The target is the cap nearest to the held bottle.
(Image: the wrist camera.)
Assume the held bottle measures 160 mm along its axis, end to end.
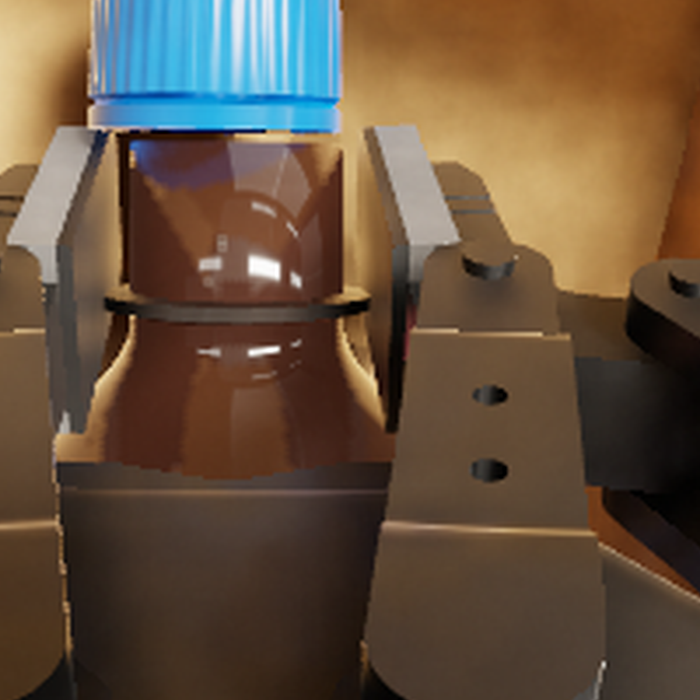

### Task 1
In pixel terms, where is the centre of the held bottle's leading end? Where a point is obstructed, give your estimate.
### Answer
[237, 143]
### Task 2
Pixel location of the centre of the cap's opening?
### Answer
[214, 131]
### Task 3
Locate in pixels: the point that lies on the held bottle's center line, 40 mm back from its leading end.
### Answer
[236, 472]
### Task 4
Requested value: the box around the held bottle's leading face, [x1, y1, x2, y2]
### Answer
[131, 140, 343, 145]
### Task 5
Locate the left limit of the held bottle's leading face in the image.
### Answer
[131, 142]
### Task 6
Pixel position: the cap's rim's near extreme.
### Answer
[213, 128]
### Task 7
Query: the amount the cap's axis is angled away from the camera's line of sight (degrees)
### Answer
89°
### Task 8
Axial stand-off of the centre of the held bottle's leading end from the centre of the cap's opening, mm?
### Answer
1.3 mm
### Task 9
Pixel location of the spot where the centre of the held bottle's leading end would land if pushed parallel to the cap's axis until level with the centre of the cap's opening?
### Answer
[237, 131]
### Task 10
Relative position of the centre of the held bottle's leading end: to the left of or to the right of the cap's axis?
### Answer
Right
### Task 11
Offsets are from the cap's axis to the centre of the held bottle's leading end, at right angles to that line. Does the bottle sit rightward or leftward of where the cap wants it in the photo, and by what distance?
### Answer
Rightward, 2.7 mm
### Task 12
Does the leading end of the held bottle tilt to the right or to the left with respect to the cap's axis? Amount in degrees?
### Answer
0°
